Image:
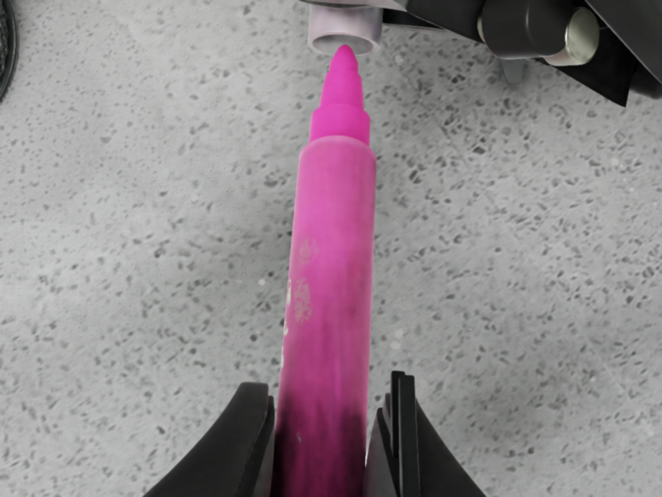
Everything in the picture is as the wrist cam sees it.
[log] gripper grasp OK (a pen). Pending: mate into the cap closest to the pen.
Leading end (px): x=345, y=46
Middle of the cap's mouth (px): x=342, y=45
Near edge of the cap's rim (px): x=343, y=34
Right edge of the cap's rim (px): x=373, y=47
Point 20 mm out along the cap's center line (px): x=337, y=141
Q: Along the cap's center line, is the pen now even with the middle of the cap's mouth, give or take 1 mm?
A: Yes
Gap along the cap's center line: 0.5 mm
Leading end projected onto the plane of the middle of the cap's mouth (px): x=345, y=43
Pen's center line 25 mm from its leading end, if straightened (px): x=337, y=168
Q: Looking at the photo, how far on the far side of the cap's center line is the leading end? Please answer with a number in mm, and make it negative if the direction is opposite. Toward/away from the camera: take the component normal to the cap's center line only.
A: -0.9
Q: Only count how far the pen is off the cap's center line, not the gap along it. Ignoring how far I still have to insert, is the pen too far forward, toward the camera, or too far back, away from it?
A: It's too far forward.
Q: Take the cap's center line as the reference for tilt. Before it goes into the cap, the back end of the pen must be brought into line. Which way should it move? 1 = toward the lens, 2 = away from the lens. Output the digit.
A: 2
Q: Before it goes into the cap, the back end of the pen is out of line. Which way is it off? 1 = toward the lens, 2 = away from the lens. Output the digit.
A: 1
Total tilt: 17°
